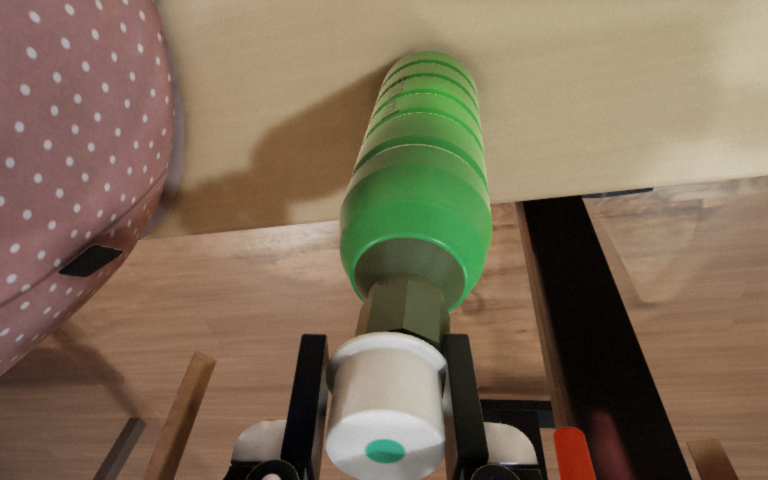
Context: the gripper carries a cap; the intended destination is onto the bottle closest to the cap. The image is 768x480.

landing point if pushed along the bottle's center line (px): (390, 360)
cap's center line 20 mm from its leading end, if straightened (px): (379, 443)
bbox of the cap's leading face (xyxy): [326, 330, 450, 416]
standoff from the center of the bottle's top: 6 mm
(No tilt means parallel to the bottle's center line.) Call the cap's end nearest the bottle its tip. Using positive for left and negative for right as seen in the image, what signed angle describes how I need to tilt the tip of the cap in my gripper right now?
-4°
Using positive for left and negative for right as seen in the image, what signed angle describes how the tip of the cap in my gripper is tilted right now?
4°
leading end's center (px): (388, 376)
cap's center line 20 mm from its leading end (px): (385, 438)
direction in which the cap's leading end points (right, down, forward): [0.05, -0.54, 0.84]
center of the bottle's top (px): (400, 360)
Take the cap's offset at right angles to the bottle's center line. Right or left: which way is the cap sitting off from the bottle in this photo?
left
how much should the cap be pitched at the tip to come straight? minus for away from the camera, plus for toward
+6°
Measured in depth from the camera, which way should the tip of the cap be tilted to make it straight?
Toward the camera
